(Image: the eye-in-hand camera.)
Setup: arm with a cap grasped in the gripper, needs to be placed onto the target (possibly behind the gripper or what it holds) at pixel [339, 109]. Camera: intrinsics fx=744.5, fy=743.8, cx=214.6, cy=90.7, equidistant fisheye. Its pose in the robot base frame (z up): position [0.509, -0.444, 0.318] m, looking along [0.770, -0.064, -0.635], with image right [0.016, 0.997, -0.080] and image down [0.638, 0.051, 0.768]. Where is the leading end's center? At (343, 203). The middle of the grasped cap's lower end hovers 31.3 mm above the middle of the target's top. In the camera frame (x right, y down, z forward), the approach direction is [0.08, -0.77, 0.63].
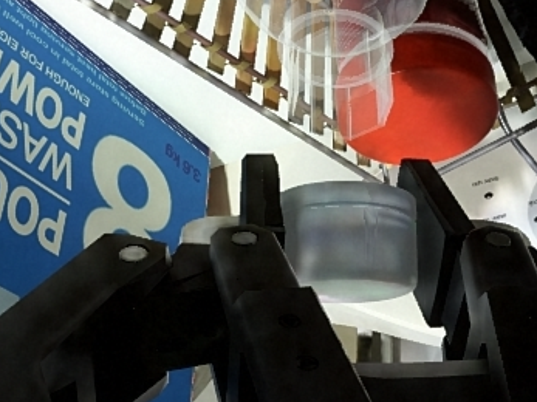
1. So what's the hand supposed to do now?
Tilt the cap's back end 14° to the near side, pivoting on its leading end. Shift the cap 0.71 cm to the far side. Then push it straight on.
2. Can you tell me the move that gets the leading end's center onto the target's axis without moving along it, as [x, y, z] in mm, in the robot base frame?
[7.1, 0.6, 0.0]
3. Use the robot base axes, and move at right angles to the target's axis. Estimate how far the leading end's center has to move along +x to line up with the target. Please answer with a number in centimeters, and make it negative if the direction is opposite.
0.71
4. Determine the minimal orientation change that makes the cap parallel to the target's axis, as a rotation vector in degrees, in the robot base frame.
[2, -14, 0]
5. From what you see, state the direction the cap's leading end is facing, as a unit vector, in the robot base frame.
[-0.24, -0.03, -0.97]
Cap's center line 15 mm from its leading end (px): (343, 272)
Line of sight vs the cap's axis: 73°
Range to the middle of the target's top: 18.3 cm
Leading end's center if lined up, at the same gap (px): (341, 220)
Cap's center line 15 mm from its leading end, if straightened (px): (344, 266)
